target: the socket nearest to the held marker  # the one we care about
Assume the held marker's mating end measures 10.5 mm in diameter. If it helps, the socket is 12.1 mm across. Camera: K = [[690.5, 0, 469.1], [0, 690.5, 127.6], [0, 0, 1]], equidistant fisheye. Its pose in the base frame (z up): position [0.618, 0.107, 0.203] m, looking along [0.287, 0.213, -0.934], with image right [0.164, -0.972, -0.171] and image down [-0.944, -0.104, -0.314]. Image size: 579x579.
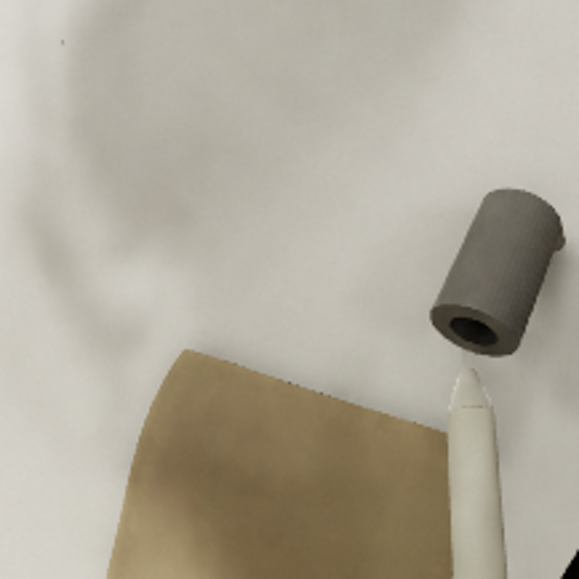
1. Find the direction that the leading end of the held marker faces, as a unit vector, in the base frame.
[0.86, 0.27, -0.43]

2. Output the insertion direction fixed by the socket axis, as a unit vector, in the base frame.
[0.87, -0.13, -0.47]

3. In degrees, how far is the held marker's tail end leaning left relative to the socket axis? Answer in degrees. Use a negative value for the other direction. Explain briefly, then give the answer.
Leading end at (468, 370)
30 mm back along its center line: (475, 497)
If it were straight, that would be at (417, 488)
The difference has a component of 56.6 px right
At about 4.83 px/mm, that's 56.6 / 4.83 = 11.7 mm
Its tail end leans asin(11.7 / 30) = 23° that way, so its leading end points left
So: -23

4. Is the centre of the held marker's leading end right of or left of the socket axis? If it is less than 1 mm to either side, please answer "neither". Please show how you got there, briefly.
Leading end at (468, 370), socket at (473, 331)
Gap along the axis ≈ 9.7 mm
Pushed straight in, it lands at (482, 335)
Its miss has a component of 10.0 px right
Scale that way ≈ 4.29 px/mm
Offset = 10.0 / 4.29 = 2.3 mm
So: right

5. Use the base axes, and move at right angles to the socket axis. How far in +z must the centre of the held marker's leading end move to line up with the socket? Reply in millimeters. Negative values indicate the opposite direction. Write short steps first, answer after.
Move right ≈ -2.3 mm, along [-0.23, -0.96, -0.16]
Move away from the camera ≈ 0.0 mm, along [-0.44, 0.24, -0.87]
z: -2.3 × -0.16 + 0.0 × -0.87 = 0.4 mm
So: 0.4
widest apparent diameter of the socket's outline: 52 px
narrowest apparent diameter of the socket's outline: 23 px
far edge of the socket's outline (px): (469, 342)
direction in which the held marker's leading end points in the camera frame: [-0.05, -0.71, 0.71]
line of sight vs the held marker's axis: 65°
